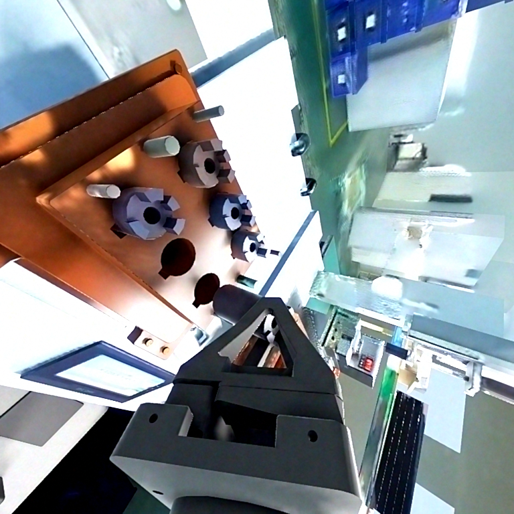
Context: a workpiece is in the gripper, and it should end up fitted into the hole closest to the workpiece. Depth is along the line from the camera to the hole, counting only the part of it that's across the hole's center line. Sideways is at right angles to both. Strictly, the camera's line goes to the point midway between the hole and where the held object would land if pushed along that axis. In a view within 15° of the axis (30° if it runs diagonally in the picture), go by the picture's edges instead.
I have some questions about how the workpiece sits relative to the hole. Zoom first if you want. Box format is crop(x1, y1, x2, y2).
crop(190, 220, 310, 340)
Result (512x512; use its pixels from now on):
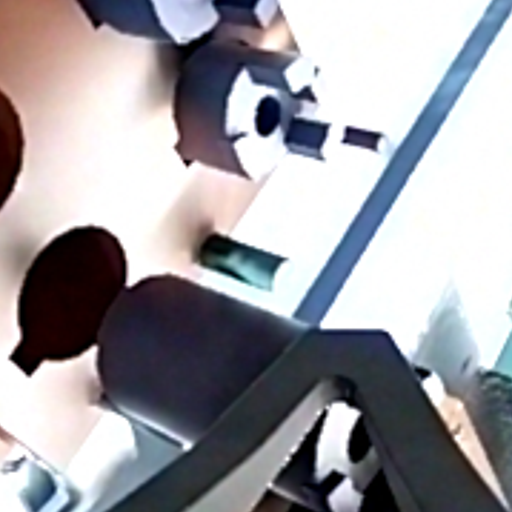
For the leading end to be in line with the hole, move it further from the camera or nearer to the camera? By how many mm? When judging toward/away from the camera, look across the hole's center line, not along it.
nearer, 7.1 mm
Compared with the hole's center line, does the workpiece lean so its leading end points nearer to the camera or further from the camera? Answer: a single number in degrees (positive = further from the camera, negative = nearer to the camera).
-0.1
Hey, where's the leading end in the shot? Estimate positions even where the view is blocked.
x=146, y=338
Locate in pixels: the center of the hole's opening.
x=70, y=302
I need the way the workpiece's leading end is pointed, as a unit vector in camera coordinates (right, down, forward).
[-0.79, -0.20, 0.58]
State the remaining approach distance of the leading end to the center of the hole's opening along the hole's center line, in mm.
16.2 mm
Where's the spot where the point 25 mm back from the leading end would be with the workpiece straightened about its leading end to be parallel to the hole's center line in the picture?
x=241, y=381
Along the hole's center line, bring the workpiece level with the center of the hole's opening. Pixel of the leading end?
x=92, y=313
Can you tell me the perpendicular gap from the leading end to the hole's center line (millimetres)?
7.1 mm
